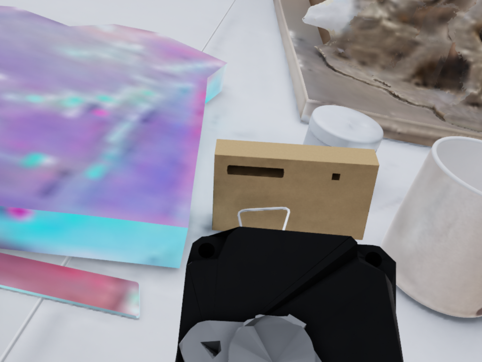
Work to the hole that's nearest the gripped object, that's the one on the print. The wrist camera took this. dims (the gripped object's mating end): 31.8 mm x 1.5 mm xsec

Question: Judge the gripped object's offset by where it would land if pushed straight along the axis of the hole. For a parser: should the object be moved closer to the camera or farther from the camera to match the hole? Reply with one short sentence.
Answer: It should be moved closer to the camera.
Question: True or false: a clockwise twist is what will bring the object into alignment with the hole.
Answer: True
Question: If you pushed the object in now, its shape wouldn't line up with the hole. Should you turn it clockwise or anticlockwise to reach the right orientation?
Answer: Turn it clockwise.
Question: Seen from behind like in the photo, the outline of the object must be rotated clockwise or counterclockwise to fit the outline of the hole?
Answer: clockwise
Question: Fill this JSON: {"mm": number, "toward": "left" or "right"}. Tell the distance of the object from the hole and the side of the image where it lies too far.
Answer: {"mm": 5.6, "toward": "right"}
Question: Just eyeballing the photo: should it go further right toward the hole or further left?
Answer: It should go further left.
